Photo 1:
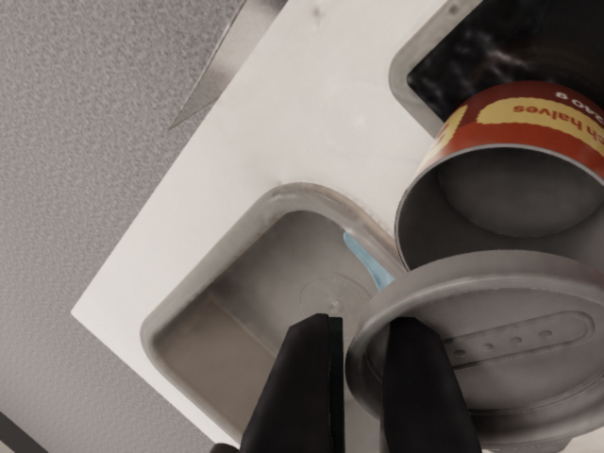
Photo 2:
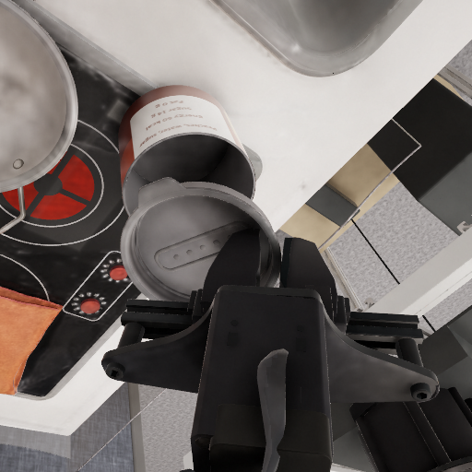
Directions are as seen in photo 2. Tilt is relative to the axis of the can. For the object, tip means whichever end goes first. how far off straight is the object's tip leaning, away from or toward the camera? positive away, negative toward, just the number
+10°

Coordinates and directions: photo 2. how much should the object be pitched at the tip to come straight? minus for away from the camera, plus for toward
+10°

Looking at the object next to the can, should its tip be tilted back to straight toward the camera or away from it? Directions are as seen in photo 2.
Its tip should be tilted back toward the camera.

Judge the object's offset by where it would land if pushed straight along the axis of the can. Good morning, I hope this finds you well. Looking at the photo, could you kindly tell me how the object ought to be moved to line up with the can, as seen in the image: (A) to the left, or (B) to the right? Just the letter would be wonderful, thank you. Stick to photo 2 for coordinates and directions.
B

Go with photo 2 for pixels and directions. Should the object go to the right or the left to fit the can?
It should go to the right.

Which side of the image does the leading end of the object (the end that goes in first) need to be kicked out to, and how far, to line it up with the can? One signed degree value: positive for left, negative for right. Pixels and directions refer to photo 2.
17°
